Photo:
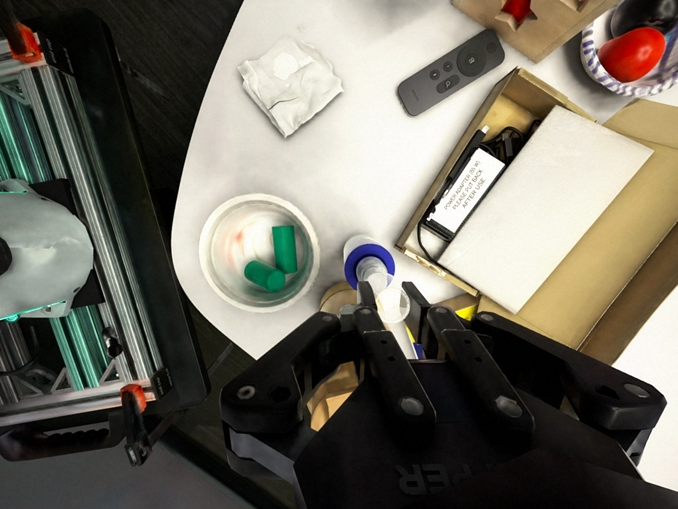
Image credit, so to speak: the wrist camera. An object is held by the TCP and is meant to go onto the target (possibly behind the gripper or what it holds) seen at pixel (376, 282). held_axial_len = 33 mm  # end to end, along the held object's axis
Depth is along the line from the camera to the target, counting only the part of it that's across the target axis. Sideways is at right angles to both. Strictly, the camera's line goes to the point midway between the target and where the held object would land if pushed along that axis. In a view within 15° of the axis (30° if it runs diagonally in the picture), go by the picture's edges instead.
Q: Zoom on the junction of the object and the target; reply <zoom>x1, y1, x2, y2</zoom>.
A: <zoom>310, 230, 410, 330</zoom>
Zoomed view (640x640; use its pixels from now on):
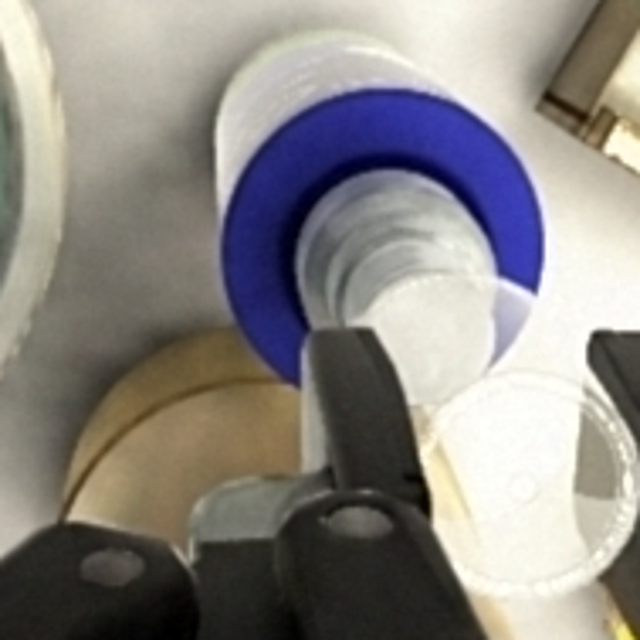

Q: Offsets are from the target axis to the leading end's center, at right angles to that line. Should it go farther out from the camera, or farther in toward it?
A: Farther out from the camera, 2.0 mm.

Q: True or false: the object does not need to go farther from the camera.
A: False

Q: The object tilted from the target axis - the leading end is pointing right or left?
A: left

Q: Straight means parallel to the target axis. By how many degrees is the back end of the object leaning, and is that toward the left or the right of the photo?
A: 3°, toward the right.

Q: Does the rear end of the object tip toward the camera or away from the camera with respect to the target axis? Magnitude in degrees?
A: toward, 2 degrees

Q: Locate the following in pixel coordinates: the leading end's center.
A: [455, 398]

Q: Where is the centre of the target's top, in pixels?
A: [426, 338]

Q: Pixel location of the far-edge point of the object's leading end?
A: [511, 511]

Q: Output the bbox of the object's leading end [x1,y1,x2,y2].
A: [327, 270, 583, 524]

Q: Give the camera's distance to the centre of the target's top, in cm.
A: 21.8 cm
